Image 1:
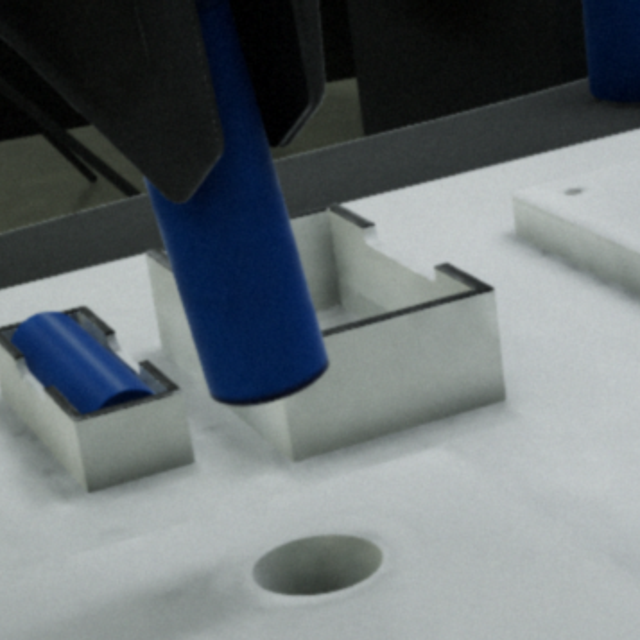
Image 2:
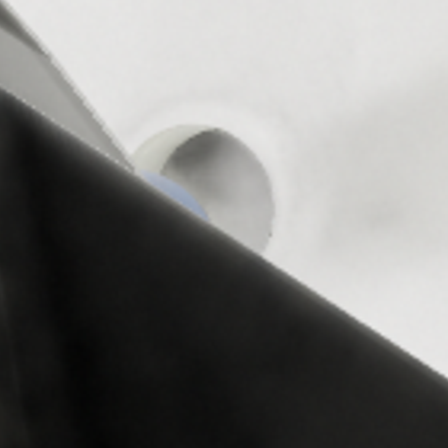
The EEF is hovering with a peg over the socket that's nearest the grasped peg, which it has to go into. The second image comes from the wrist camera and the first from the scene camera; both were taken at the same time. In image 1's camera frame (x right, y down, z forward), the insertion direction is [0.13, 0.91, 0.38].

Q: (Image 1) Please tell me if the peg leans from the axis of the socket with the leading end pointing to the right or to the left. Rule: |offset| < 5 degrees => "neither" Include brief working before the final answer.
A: Leading end at [270, 380]
20 mm back along its center line: [228, 236]
If it were straight, that would be at [247, 232]
The difference has a component of 19.8 px to the left
At about 8.02 px/mm, that's 19.8 / 8.02 = 2.5 mm
Its tail end leans asin(2.5 / 20) = 7° that way, so its leading end points to the right
Final answer: right
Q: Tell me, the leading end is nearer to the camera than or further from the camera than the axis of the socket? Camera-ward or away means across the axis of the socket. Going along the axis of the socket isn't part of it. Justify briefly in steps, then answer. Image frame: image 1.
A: Image 1: leading end at [270, 380], socket at [317, 563]
Image 2: leading end at [131, 260], socket at [192, 207]
Let g be the gap along the axis, d the offset away from image 1's camera, and s the offset to the right in image 1
s ≈ -2.5 mm
In image 1 it looks 24.1 mm out along the axis: 0.9 g + 0.44 d = 24.1
In image 2 it looks 4.0 mm across the axis (down is positive): 0.96 d - 0.28 s = 4.0
Solving: g = 25.1 mm, d = 3.4 mm
Final answer: further
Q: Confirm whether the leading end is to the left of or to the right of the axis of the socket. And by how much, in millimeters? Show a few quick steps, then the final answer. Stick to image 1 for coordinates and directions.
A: Leading end at [270, 380], socket at [317, 563]
Gap along the axis ≈ 25.1 mm
Pushed straight in, it lands at [297, 555]
Its miss has a component of 18.6 px to the left
Scale that way ≈ 7.56 px/mm
Offset = 18.6 / 7.56 = 2.5 mm
Final answer: 2.5 mm left
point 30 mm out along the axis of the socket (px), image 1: [285, 351]
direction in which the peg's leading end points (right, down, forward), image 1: [0.25, 0.89, 0.38]
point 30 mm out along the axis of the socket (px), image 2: [92, 217]
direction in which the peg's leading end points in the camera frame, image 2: [0.23, 0.08, 0.97]
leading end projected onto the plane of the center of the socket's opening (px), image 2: [209, 244]
